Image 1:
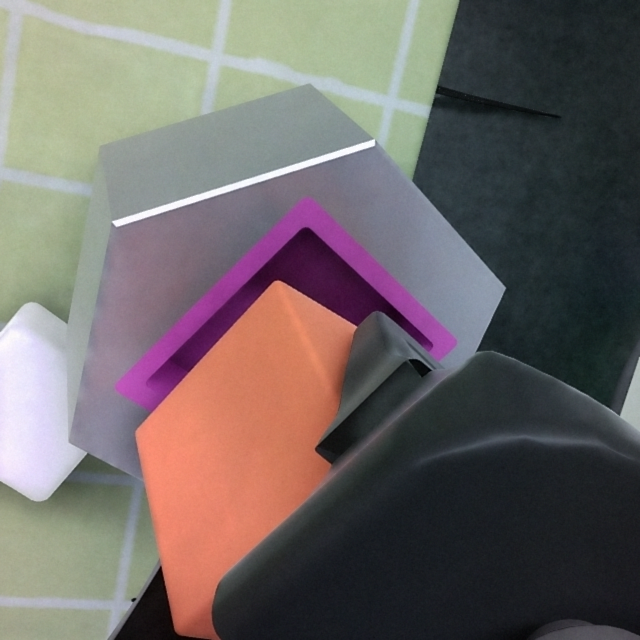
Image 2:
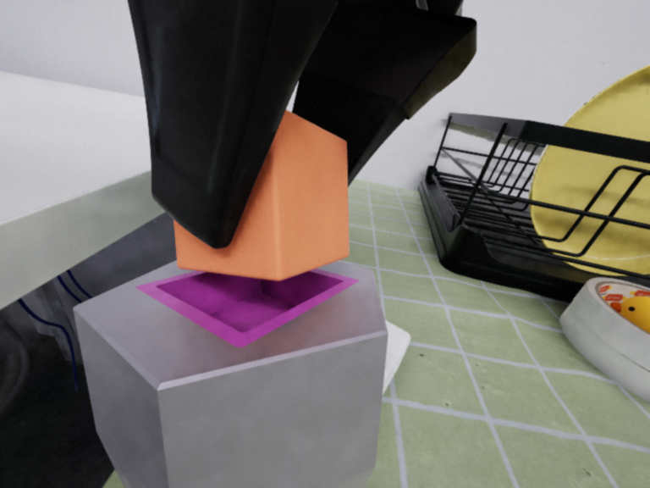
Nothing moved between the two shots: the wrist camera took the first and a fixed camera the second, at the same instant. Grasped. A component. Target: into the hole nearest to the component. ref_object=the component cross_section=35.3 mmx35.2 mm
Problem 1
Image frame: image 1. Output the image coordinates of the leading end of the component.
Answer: (281, 393)
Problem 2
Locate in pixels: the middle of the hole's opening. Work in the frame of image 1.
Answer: (297, 363)
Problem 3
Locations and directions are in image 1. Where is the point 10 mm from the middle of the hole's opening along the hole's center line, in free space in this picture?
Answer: (314, 398)
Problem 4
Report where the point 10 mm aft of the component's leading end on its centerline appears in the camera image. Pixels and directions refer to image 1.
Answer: (299, 437)
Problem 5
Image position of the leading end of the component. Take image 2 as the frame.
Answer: (270, 263)
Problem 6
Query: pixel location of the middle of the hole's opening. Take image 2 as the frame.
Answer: (254, 283)
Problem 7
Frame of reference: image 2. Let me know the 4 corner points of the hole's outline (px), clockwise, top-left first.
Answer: (154, 286), (260, 257), (344, 280), (243, 333)
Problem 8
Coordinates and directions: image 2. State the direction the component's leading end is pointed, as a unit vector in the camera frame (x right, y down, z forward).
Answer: [0.02, 0.99, 0.11]
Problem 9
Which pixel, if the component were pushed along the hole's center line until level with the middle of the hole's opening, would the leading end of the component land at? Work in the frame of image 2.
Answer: (270, 280)
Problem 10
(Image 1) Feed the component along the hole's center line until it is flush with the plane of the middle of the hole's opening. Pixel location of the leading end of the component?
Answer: (273, 375)
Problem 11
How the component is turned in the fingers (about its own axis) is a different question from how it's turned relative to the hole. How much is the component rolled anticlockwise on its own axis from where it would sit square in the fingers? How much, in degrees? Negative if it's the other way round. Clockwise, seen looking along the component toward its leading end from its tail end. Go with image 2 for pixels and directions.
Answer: 0
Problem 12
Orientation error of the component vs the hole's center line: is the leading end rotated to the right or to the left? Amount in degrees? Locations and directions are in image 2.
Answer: 2° right
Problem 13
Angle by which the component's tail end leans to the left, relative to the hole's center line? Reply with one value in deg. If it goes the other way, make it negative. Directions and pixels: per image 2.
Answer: 2
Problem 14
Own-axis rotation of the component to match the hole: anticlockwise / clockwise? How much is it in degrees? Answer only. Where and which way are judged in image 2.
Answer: 6° clockwise
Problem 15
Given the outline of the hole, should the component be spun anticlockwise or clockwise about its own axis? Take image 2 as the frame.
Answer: Clockwise
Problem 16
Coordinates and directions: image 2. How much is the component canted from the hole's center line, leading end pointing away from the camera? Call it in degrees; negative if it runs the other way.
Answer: -8
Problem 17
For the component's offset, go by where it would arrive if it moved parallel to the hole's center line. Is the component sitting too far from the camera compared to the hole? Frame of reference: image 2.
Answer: Yes
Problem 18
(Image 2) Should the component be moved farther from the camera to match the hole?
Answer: No
